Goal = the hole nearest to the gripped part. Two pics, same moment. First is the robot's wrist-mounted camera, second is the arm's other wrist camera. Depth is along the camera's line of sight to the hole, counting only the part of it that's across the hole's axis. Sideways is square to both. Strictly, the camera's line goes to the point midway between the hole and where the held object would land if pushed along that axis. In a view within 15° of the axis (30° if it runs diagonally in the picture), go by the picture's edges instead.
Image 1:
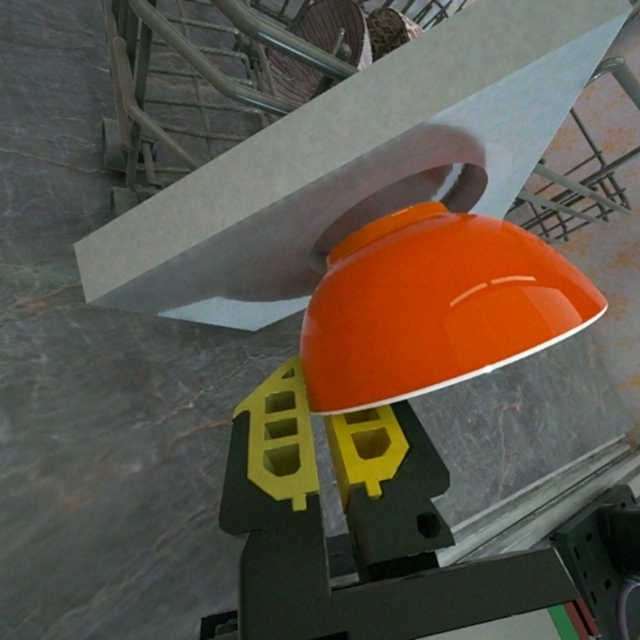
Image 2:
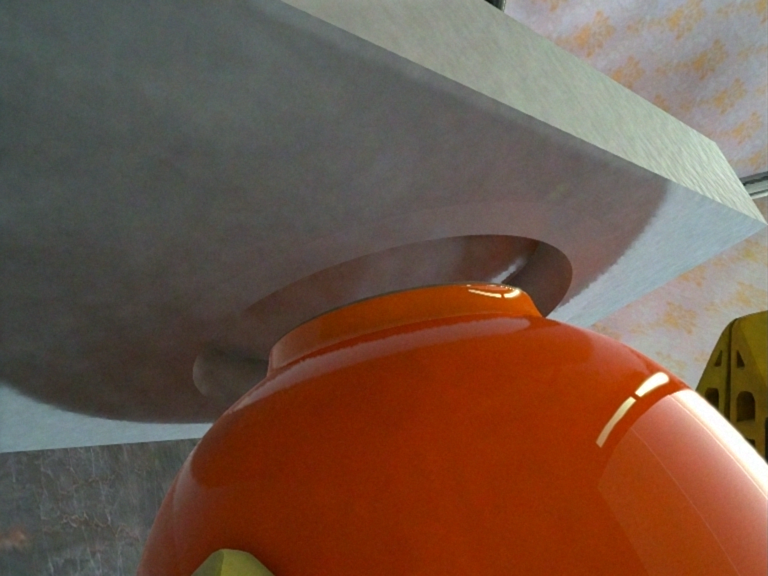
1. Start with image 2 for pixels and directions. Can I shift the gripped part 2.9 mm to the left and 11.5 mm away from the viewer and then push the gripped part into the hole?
Not yet. Tilt the gripped part's tail end 5 degrees to the right and 4 degrees toward the viewer, pivoting on its leading end. Then make that move, and guide it straight in.
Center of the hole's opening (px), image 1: (394, 231)
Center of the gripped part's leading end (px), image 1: (382, 235)
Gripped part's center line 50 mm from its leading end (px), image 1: (428, 341)
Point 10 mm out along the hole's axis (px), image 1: (403, 250)
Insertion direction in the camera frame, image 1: [-0.35, -0.92, 0.21]
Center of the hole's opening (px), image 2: (389, 341)
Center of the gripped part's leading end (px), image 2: (401, 332)
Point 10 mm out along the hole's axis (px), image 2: (402, 383)
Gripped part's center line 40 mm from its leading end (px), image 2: (445, 538)
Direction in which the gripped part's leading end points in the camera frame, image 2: [-0.20, -0.92, 0.35]
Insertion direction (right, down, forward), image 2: [-0.27, -0.87, 0.42]
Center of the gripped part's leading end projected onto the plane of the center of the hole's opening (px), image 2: (396, 319)
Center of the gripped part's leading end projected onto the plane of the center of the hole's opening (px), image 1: (379, 229)
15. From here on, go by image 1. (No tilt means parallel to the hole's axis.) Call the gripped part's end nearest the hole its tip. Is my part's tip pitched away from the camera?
No.
